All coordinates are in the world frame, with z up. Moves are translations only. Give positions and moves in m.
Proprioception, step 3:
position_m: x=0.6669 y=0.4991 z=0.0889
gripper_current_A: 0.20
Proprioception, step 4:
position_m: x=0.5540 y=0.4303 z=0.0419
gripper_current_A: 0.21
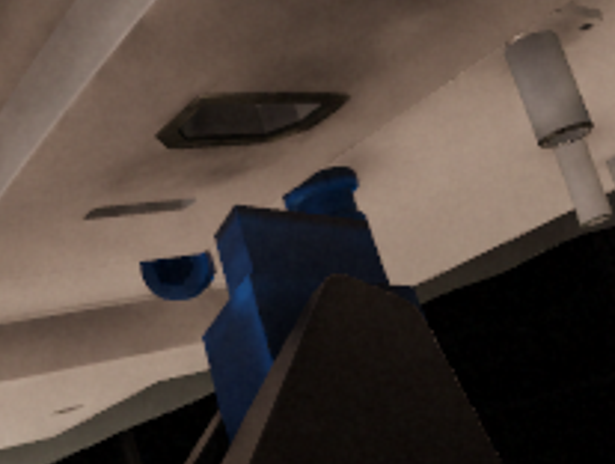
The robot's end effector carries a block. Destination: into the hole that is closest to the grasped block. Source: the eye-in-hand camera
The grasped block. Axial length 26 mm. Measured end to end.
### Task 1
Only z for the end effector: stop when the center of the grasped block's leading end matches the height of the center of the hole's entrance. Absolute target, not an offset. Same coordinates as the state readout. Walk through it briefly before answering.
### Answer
Now at x=0.5540 y=0.4303 z=0.0419
Move by x=0.0000 y=0.0000 z=-0.0145
x: 0.5540 + 0.0000 = 0.5540
y: 0.4303 + 0.0000 = 0.4303
z: 0.0419 - 0.0145 = 0.0274
Answer: x=0.5540 y=0.4303 z=0.0274
